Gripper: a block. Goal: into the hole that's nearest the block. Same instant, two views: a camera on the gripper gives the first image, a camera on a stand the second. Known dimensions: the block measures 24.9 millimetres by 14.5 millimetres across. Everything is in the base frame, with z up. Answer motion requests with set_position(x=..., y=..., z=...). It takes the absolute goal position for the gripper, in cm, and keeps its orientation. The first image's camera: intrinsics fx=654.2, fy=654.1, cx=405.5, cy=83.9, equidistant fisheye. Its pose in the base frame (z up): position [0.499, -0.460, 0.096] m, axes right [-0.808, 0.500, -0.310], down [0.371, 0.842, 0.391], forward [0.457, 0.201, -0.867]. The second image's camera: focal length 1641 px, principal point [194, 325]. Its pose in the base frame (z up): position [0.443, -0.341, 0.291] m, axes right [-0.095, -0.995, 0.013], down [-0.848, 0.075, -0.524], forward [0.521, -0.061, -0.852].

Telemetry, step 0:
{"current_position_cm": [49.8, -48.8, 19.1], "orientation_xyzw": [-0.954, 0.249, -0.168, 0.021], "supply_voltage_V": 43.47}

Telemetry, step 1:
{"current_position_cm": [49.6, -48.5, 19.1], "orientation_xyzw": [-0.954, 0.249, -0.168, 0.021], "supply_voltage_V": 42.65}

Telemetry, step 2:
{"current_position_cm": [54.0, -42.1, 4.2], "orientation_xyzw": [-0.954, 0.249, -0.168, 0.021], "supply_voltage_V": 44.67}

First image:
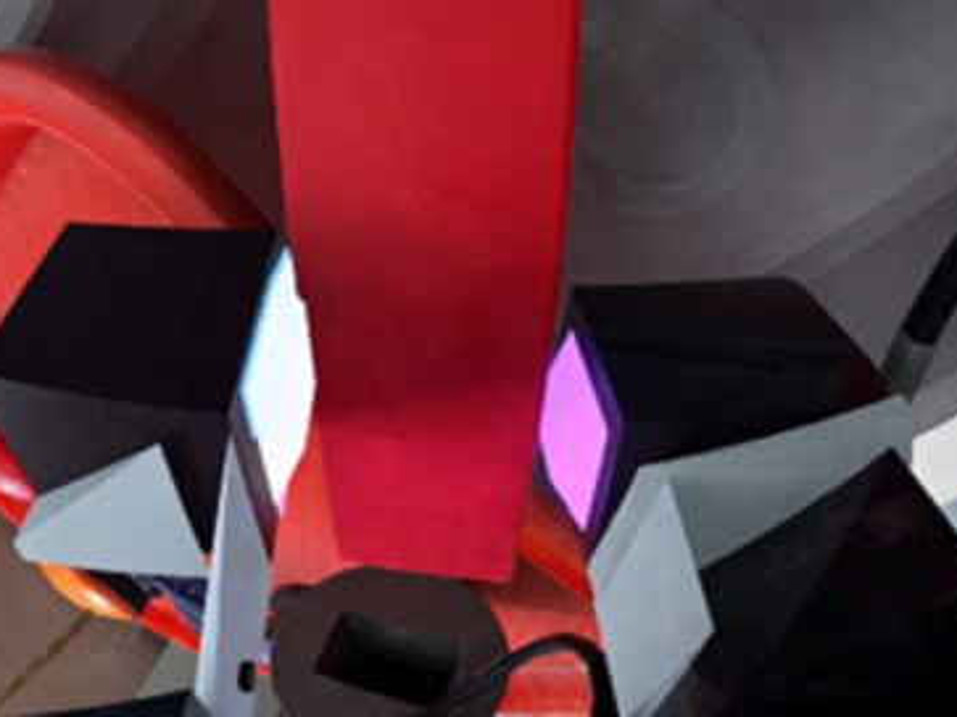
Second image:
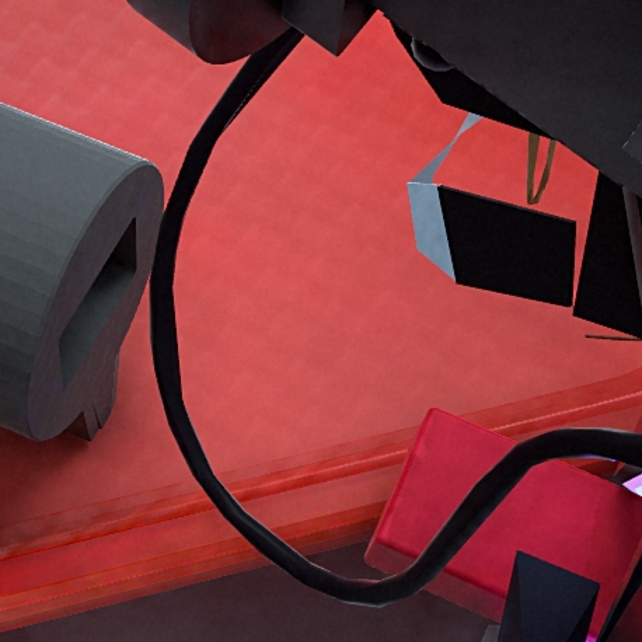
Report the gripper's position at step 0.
[49.8, -48.8, 19.1]

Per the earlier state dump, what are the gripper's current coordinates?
[54.0, -42.1, 4.2]

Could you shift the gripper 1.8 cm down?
set_position(x=54.0, y=-42.1, z=2.4)
